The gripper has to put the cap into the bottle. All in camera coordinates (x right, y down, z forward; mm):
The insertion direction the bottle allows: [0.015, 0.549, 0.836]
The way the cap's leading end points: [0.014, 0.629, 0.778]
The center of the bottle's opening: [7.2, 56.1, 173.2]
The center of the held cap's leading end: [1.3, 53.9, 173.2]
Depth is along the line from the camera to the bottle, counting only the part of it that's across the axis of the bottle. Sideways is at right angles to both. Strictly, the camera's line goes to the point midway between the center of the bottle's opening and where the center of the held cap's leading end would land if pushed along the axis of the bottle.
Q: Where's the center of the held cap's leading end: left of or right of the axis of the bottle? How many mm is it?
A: left, 6.0 mm
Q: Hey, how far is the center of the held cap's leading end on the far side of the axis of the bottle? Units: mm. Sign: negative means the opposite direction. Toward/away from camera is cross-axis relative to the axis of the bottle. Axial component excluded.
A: 1.6
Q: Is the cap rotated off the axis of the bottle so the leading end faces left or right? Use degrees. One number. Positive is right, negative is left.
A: 0.1
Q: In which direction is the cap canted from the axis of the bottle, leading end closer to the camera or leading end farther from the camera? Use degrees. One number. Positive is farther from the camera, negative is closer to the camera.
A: -5.7
